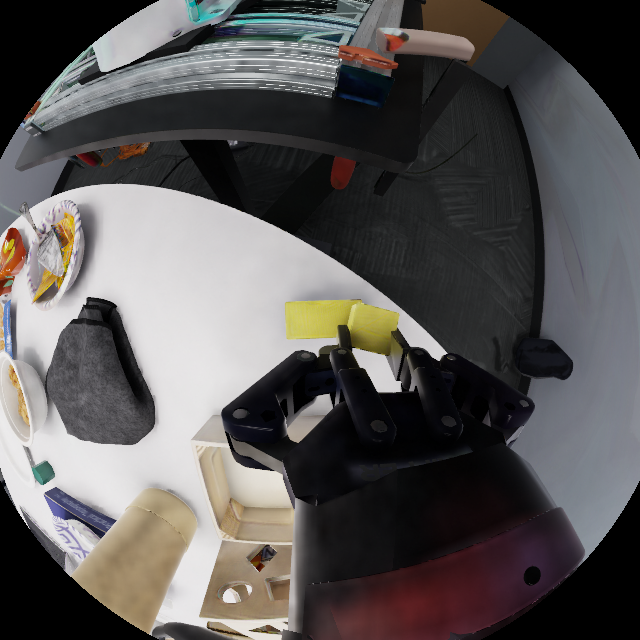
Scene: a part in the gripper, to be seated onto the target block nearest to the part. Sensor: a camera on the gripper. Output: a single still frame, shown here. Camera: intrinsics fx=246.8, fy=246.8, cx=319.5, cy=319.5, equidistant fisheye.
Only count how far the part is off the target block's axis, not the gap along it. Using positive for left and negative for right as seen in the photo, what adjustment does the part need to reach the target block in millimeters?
+31.5 mm
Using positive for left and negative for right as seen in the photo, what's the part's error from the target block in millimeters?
-31.5 mm
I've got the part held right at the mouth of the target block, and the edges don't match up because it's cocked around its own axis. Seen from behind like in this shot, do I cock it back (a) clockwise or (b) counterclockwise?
b
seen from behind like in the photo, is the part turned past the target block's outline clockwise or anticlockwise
clockwise
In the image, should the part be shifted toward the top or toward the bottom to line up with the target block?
Toward the top
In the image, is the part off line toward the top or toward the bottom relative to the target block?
Toward the bottom
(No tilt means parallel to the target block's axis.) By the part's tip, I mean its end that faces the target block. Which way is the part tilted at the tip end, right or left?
Right
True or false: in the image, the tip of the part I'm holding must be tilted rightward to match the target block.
False
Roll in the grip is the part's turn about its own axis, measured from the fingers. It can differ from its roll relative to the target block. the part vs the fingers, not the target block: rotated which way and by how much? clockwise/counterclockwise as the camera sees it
clockwise, 11.9°
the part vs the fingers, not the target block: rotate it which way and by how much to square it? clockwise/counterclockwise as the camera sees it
counterclockwise, 11.9°
